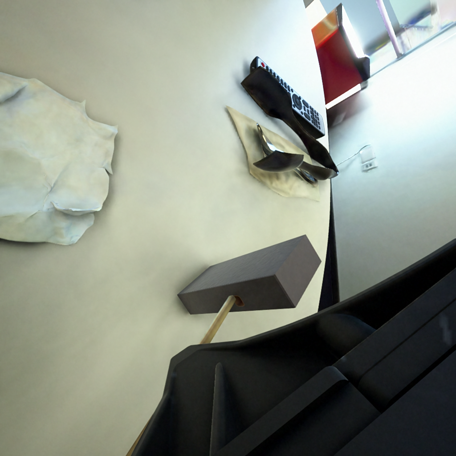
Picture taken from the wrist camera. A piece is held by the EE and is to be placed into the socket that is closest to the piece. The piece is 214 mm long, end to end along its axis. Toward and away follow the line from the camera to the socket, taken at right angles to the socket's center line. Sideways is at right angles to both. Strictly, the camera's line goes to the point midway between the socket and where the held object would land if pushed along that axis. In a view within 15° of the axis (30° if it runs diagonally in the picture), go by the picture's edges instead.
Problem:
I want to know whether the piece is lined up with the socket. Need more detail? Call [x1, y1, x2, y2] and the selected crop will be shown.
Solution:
[170, 260, 270, 360]
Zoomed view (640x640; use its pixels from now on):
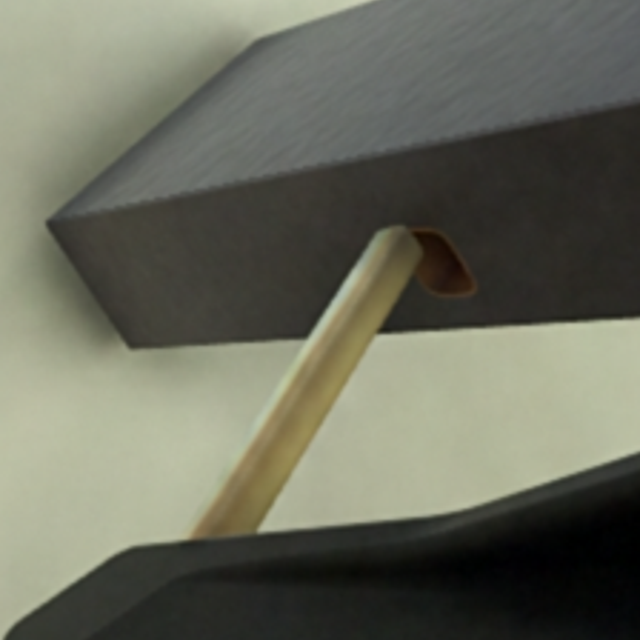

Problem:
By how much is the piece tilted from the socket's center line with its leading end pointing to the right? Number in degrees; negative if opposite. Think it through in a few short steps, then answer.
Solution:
Leading end at [400, 242]
20 mm back along its center line: [304, 396]
If it were straight, that would be at [273, 387]
The difference has a component of 30.1 px to the right
At about 11.53 px/mm, that's 30.1 / 11.53 = 2.6 mm
Its tail end leans asin(2.6 / 20) = 7° that way, so its leading end points to the left
Answer: -7

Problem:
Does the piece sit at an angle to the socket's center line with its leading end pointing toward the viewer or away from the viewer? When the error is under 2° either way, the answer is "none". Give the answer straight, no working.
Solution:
Away

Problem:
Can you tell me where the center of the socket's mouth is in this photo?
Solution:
[435, 263]

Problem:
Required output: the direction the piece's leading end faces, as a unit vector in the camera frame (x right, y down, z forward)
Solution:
[0.44, -0.44, 0.78]

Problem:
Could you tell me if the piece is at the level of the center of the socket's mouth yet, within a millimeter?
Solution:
Yes

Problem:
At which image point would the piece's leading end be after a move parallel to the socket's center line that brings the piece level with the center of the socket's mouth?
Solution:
[405, 238]
